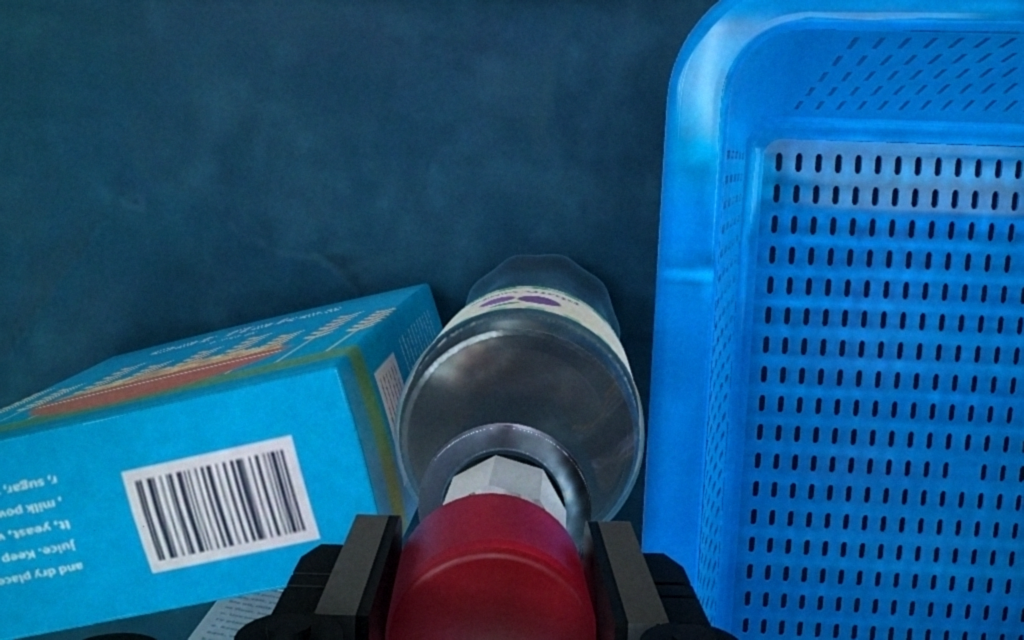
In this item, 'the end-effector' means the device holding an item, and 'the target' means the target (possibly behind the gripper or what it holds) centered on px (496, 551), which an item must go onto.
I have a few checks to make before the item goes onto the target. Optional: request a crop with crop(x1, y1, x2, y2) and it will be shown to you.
crop(310, 320, 630, 640)
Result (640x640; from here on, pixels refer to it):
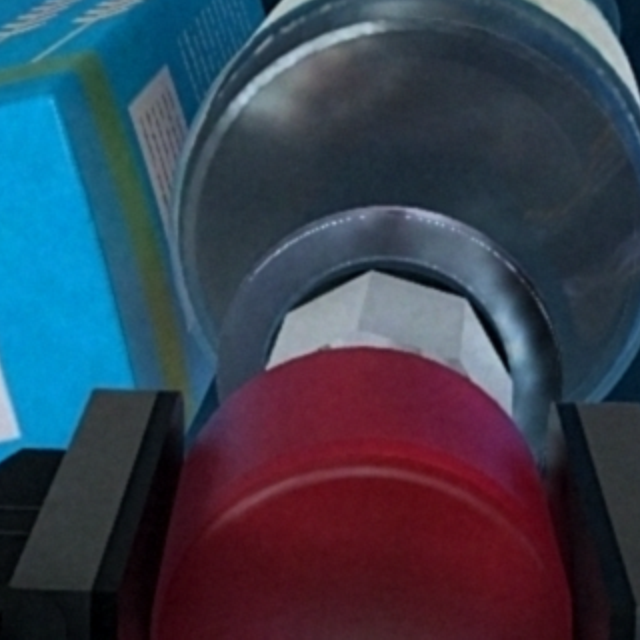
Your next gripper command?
Tilt the item's rear end 5° left, pivoting on its leading end. Shift the item 2.0 mm away from the camera. Then guide it straight on.
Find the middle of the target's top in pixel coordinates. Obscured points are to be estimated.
(372, 462)
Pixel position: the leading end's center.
(359, 525)
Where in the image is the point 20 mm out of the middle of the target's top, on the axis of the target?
(352, 562)
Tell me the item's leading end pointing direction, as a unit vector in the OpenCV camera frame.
[-0.03, -0.16, 0.99]
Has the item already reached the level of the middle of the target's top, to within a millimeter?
No
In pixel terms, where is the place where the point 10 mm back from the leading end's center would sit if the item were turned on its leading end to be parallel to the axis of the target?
(348, 582)
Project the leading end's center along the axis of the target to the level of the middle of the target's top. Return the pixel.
(376, 441)
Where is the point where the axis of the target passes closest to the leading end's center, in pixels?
(355, 548)
